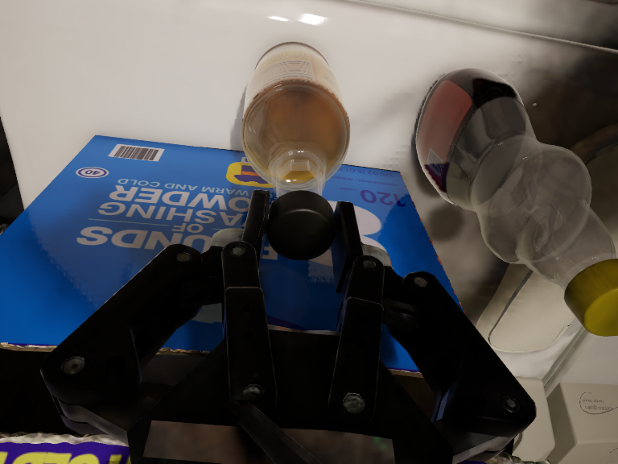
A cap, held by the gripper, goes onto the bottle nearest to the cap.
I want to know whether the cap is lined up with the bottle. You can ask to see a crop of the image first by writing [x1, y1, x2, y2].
[220, 150, 360, 290]
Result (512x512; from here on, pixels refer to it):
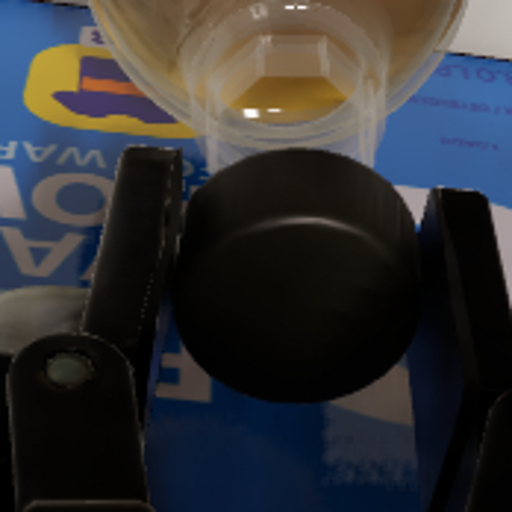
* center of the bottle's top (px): (292, 144)
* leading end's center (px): (296, 249)
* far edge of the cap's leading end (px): (301, 344)
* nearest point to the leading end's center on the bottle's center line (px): (298, 249)
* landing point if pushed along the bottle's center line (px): (290, 144)
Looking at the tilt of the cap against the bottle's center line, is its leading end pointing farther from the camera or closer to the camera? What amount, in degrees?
closer, 3 degrees
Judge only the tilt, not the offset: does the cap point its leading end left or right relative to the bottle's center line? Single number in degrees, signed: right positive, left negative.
1
